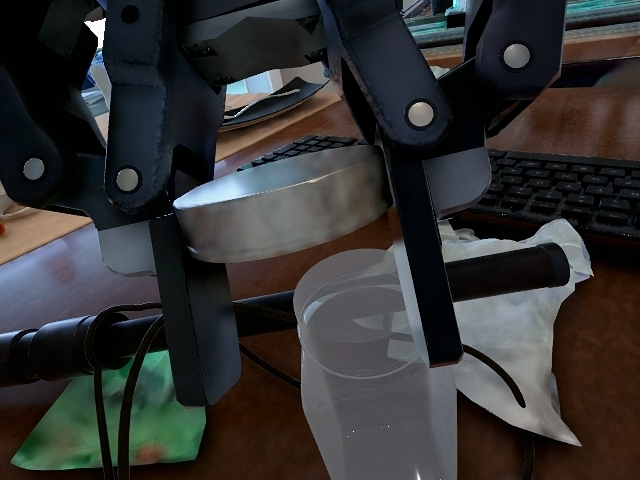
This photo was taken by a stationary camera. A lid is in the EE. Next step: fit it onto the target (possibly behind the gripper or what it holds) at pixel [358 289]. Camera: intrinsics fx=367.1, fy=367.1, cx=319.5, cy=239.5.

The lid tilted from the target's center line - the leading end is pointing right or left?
right

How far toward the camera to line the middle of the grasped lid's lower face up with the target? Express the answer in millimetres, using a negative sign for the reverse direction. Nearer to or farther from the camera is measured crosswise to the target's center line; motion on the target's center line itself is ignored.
-4

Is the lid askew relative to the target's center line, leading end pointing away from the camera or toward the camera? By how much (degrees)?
toward, 15°

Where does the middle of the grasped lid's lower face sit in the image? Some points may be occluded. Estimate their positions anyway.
(292, 218)

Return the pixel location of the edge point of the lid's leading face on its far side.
(294, 196)

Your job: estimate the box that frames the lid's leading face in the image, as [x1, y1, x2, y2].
[188, 187, 396, 264]

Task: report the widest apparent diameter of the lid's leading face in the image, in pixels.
213 px

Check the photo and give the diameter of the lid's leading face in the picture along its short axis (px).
55 px

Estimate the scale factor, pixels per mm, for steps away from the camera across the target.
2.5

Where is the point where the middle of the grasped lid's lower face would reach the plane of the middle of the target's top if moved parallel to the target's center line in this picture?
(316, 309)

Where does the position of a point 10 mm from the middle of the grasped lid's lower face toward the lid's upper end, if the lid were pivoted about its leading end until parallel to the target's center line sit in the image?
(281, 176)

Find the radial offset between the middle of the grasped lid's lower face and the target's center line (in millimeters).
13 mm
